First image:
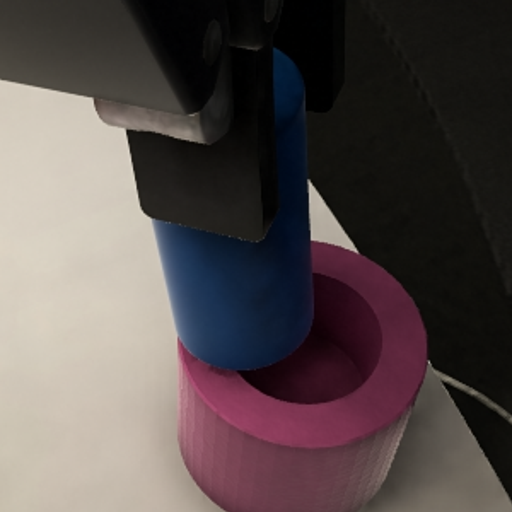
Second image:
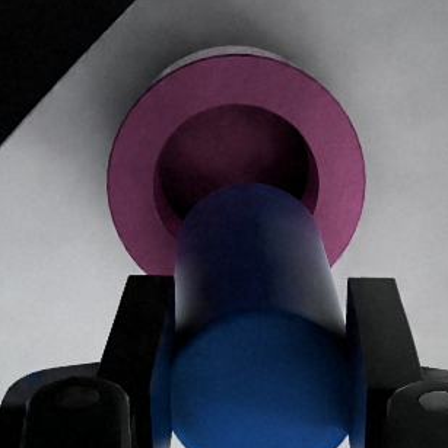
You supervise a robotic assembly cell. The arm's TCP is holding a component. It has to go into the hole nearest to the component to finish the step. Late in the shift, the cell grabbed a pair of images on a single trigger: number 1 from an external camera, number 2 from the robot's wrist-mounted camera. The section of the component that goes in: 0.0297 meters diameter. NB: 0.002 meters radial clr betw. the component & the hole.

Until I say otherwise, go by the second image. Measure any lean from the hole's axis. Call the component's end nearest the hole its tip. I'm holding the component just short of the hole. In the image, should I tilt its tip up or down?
Down
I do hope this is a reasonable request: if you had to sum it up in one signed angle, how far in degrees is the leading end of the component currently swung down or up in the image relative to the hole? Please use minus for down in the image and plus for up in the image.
+8.1°
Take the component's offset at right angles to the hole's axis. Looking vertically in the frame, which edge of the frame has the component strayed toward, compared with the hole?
The bottom edge
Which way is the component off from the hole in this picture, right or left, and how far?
Right, 3 mm
